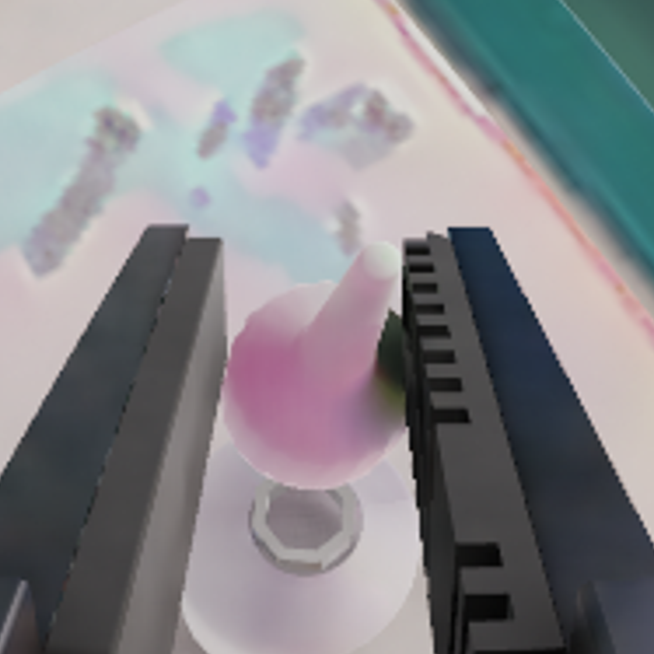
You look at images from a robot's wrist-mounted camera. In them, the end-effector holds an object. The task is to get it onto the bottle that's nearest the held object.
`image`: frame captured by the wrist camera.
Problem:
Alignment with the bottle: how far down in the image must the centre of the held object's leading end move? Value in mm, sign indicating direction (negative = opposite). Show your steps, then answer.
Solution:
Bottom at x=310, y=401, bottle at x=304, y=511
Gap along the axis ≈ 35.1 mm
Pushed straight on, it lands at x=310, y=490
Its miss has a component of 21.5 px up in the image
Scale that way ≈ 8.16 px/mm
Offset = 21.5 / 8.16 = 2.6 mm
Answer: +2.6
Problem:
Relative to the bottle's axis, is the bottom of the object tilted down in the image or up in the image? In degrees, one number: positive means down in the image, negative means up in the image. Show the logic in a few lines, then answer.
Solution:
Bottom at x=310, y=401
30 mm back along its center line: x=361, y=284
If it were straight, that would be at x=310, y=264
The difference has a component of 17.0 px down in the image
At about 13.82 px/mm, that's 17.0 / 13.82 = 1.2 mm
Its upper end leans asin(1.2 / 30) = 2° that way, so its bottom points up in the image
Answer: -2
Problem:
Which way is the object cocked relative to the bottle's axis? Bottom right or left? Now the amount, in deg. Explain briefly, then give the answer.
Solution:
Bottom at x=310, y=401
30 mm back along its center line: x=361, y=284
If it were straight, that would be at x=310, y=264
The difference has a component of 51.3 px right
At about 15.11 px/mm, that's 51.3 / 15.11 = 3.4 mm
Its upper end leans asin(3.4 / 30) = 7° that way, so its bottom points left
Answer: left, 7°
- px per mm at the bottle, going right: 8.4
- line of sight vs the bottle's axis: 12°
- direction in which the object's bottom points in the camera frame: [-0.17, 0.36, 0.92]
